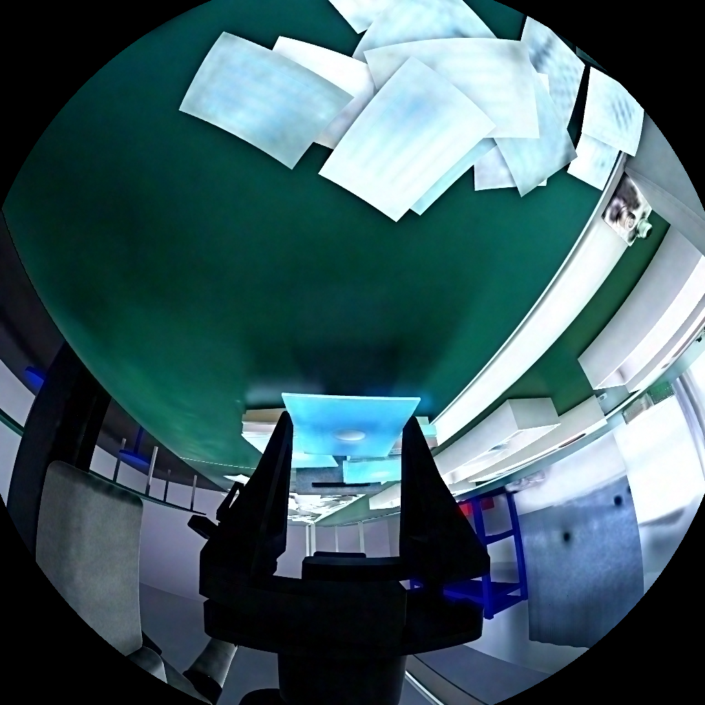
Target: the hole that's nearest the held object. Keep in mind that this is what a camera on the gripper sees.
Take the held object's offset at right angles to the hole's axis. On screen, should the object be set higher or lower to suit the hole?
lower

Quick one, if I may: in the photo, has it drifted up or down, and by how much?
Up, 3.2 mm

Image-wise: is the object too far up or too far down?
Too far up

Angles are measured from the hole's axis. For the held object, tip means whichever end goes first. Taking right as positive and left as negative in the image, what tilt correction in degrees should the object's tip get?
-2°

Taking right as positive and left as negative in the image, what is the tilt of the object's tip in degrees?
2°

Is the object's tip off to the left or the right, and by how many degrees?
The right, 2°

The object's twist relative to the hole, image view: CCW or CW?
CW

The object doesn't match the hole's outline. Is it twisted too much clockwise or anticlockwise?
clockwise

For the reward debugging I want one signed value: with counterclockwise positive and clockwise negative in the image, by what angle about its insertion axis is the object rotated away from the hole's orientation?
-4°
